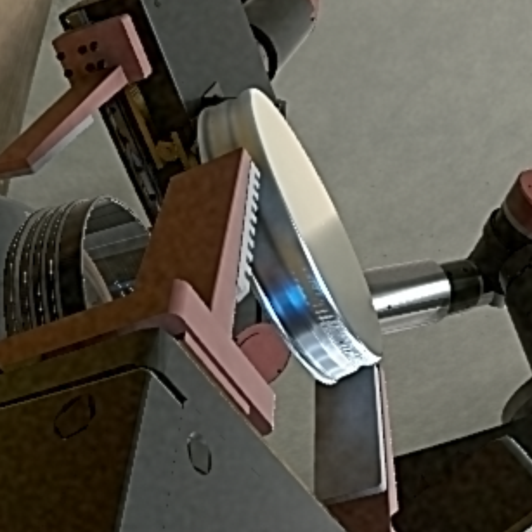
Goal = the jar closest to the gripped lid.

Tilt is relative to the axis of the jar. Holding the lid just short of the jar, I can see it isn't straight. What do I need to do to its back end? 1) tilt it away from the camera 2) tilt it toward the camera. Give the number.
1
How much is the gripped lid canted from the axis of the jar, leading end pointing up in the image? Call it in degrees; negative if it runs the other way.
-8
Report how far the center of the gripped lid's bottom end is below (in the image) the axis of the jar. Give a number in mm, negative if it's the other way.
-11.5
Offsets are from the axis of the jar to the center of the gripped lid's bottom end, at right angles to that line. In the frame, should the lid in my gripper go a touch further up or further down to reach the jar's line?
down
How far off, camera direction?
9.8 mm too far from the camera.
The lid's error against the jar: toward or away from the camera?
Away
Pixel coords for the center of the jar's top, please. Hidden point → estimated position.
(147, 326)
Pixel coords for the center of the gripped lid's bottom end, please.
(271, 246)
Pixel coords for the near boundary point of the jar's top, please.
(94, 346)
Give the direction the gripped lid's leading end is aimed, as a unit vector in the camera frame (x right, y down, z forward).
[-0.88, 0.43, 0.21]
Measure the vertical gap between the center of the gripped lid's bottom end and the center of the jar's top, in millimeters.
37.9 mm
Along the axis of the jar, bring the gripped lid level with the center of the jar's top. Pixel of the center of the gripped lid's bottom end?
(146, 284)
